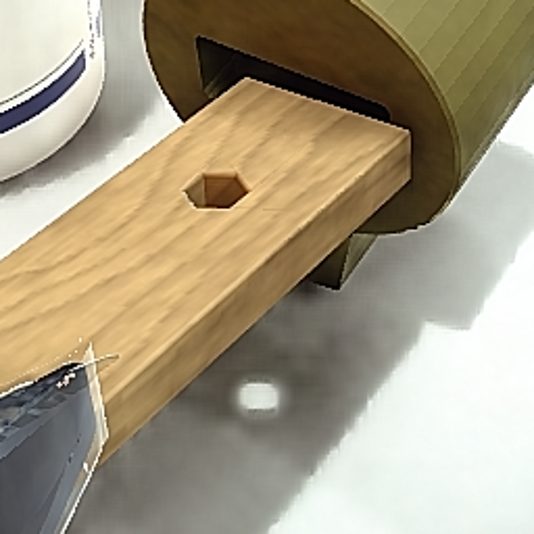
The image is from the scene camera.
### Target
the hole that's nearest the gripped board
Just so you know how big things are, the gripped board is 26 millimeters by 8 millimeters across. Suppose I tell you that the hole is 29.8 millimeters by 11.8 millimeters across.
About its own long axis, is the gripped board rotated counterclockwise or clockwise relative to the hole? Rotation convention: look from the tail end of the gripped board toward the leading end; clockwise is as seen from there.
Counterclockwise
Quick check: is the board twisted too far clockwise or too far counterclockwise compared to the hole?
counterclockwise
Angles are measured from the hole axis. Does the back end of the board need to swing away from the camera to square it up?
Yes
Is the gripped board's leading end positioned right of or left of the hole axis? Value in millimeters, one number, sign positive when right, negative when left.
5.7
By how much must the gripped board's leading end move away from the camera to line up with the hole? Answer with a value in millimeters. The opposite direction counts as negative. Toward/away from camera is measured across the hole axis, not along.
2.7
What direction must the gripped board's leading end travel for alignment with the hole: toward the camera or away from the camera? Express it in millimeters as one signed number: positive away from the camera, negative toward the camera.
2.7
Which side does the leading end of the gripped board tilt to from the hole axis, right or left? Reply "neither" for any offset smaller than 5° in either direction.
Right
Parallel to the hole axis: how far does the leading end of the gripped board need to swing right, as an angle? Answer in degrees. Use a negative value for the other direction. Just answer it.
-8.7
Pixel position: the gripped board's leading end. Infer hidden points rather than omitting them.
(326, 125)
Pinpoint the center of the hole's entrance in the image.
(291, 101)
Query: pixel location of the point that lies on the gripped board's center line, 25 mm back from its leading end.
(212, 220)
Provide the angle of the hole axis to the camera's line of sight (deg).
55.2°
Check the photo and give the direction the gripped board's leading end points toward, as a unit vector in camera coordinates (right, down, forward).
[0.63, -0.45, 0.63]
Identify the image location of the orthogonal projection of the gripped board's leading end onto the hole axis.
(285, 108)
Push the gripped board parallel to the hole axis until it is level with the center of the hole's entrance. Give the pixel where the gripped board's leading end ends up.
(332, 118)
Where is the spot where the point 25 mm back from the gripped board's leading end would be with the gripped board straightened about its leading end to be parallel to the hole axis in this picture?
(223, 256)
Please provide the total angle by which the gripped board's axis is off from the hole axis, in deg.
13.1°
